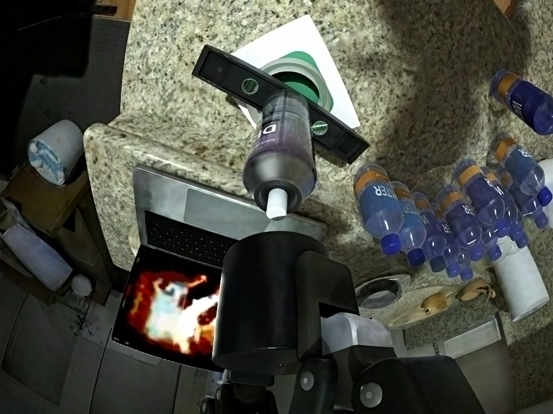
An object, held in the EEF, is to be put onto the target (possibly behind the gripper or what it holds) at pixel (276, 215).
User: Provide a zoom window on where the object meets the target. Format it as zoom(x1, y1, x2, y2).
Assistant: zoom(190, 190, 380, 380)
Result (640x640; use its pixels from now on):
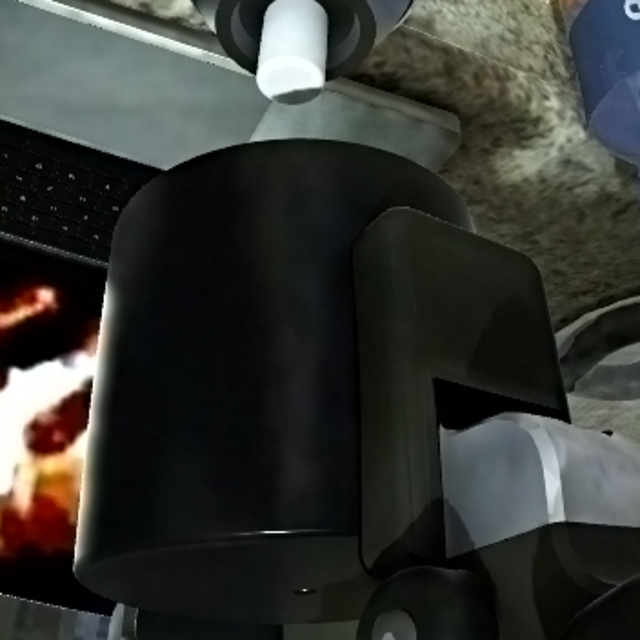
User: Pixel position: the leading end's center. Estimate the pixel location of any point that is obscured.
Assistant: [294, 261]
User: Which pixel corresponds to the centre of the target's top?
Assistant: [290, 86]
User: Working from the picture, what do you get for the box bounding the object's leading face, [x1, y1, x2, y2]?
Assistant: [112, 137, 473, 347]
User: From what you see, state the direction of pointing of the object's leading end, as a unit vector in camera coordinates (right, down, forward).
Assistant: [-0.03, -0.65, 0.76]
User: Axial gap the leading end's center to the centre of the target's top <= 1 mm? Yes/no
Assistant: no
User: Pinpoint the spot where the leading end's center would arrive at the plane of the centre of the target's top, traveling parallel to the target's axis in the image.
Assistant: [308, 74]
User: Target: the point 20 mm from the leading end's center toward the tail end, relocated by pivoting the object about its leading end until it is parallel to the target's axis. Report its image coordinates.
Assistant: [284, 393]
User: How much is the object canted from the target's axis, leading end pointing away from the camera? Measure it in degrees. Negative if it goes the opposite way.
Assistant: 5.3
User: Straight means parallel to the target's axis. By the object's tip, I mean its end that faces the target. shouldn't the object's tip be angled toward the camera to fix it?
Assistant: yes
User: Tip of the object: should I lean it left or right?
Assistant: Right.
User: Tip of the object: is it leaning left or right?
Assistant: Left.
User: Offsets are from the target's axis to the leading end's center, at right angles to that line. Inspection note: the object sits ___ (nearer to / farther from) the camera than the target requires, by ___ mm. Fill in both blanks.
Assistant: Nearer to, 3.4 mm
